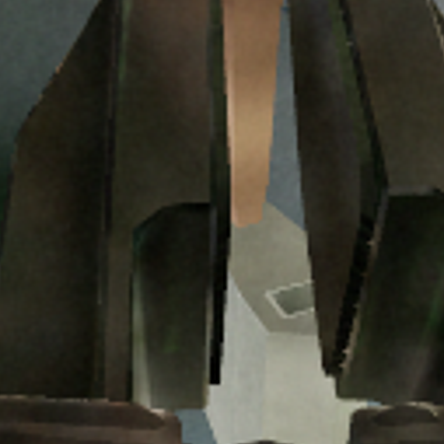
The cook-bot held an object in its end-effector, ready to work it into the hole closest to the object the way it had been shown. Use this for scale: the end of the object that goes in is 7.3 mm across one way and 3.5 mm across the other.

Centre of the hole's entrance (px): (308, 296)
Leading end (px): (244, 221)
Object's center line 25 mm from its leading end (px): (249, 48)
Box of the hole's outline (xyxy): [269, 277, 347, 315]
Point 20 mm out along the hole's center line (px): (317, 169)
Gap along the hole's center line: 9.2 mm
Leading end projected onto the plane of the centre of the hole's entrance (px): (243, 275)

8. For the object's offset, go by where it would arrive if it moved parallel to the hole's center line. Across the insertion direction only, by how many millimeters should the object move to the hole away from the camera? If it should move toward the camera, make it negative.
-4.1 mm

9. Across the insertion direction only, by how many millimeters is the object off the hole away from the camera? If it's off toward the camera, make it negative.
+4.1 mm

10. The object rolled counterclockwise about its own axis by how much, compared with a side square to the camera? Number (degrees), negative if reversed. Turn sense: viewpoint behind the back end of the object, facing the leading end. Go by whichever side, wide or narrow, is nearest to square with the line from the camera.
32

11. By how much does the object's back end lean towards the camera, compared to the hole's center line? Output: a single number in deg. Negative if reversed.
-1
